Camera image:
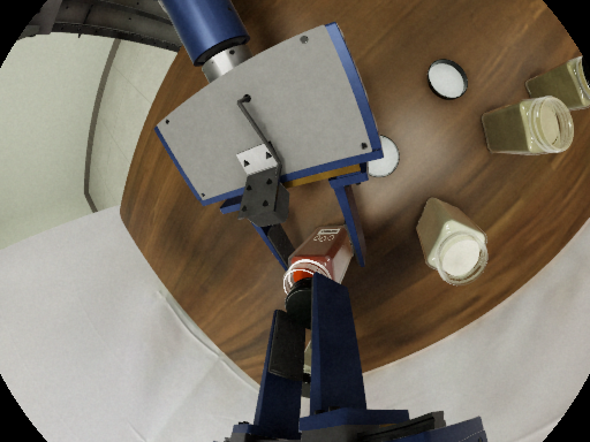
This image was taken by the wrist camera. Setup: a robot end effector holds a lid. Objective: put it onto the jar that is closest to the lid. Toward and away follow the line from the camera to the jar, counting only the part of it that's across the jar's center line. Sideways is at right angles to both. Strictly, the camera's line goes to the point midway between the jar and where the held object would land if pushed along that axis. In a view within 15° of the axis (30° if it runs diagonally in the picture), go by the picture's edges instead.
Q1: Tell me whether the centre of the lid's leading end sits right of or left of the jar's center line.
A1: right
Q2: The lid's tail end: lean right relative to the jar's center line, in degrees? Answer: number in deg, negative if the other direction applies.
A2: 3.1
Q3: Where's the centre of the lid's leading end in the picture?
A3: (316, 300)
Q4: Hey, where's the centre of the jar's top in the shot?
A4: (303, 288)
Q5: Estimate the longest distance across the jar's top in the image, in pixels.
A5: 46 px
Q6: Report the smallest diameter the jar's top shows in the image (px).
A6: 35 px
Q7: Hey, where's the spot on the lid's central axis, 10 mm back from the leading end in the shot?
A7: (312, 308)
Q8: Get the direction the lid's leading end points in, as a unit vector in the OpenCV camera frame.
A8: [0.35, -0.31, 0.88]
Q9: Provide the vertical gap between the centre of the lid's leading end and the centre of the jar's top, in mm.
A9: 8 mm
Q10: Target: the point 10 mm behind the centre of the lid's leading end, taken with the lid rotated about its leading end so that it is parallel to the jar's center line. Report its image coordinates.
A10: (311, 308)
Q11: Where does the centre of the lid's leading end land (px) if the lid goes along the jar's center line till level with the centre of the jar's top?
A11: (319, 294)
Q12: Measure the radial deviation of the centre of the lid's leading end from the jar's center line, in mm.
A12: 13 mm
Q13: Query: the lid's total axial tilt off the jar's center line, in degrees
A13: 3.1 degrees
